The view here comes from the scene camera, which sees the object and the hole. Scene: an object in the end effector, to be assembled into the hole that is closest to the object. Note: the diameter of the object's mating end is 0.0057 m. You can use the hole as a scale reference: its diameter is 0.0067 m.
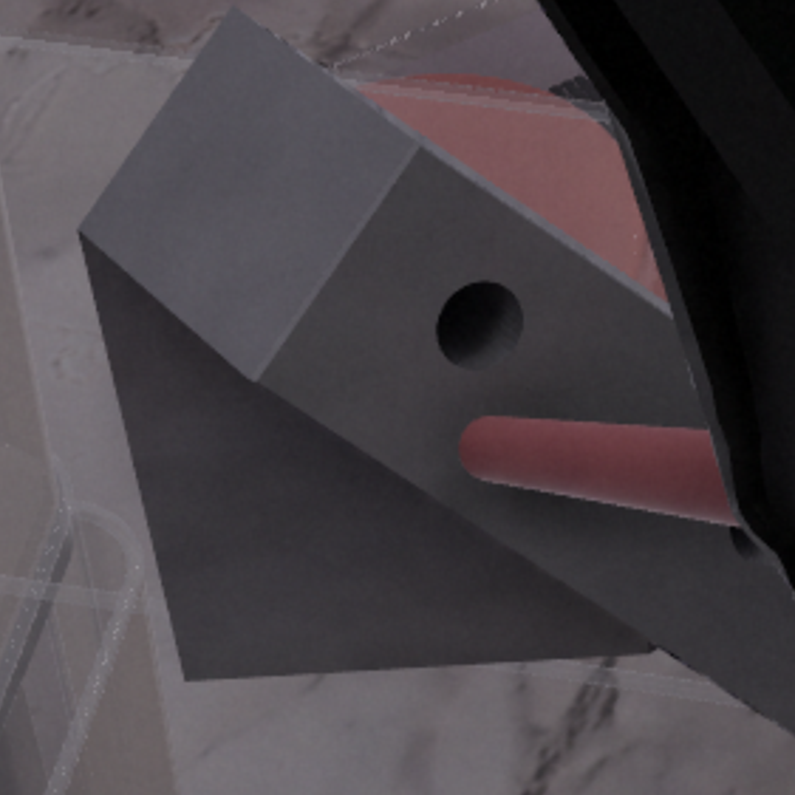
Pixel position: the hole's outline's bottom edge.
[479, 370]

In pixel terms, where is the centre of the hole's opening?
[479, 325]

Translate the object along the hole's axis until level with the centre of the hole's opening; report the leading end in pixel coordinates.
[467, 435]

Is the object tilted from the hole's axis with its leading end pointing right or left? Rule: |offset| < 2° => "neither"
left

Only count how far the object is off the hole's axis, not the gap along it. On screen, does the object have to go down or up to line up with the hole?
Up

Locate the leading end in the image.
[483, 447]

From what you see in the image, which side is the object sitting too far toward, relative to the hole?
The left

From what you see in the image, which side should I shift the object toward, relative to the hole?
The right

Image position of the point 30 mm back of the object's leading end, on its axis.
[683, 471]

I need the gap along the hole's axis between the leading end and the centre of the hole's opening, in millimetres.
3.0 mm

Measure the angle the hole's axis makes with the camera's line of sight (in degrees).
27°

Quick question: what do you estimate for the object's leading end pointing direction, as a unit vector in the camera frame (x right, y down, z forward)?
[-0.46, -0.03, 0.89]

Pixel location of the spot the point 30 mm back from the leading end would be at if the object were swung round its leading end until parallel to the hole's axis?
[642, 580]

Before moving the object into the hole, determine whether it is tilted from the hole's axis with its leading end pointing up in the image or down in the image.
down

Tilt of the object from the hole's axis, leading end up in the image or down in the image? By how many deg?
down, 14°

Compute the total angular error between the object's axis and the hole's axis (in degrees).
15°
